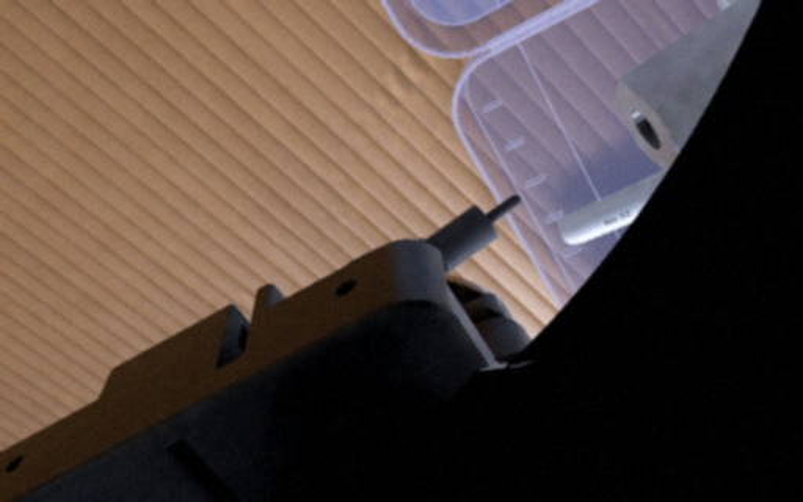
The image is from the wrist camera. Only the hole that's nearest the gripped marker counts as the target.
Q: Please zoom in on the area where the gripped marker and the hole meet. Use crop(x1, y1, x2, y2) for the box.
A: crop(400, 0, 720, 320)
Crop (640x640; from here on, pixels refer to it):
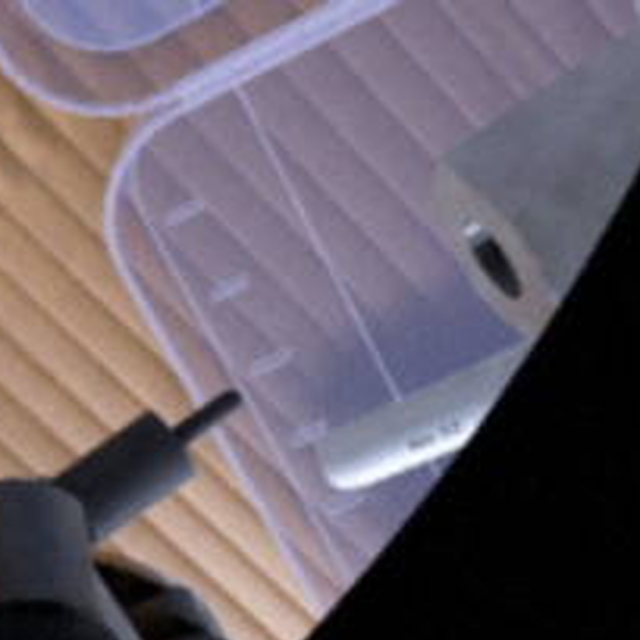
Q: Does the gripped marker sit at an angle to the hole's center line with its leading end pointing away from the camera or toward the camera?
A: Away
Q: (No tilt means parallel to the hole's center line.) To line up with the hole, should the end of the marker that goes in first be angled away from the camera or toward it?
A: toward
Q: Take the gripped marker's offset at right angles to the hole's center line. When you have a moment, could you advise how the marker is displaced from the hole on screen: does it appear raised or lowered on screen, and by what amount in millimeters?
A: Raised, 3 mm
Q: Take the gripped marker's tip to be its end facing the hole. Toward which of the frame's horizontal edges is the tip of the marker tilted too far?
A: Toward the top edge
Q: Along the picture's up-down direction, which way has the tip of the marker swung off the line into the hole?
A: Upward
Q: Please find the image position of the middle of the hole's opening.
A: x=492, y=260
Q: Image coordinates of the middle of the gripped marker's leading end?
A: x=240, y=393
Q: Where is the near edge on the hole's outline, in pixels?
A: x=504, y=252
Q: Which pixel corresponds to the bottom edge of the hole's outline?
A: x=518, y=299
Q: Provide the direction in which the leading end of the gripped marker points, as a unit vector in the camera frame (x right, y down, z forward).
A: [0.81, -0.58, 0.06]
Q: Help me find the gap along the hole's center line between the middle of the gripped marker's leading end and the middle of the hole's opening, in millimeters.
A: 32 mm
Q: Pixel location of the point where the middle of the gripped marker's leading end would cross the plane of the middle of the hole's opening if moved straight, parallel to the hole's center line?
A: x=477, y=238
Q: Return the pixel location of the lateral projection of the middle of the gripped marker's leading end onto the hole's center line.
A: x=255, y=415
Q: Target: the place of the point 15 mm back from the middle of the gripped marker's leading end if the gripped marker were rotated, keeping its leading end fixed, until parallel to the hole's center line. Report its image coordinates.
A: x=129, y=466
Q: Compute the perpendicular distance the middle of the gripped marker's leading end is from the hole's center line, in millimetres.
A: 3 mm
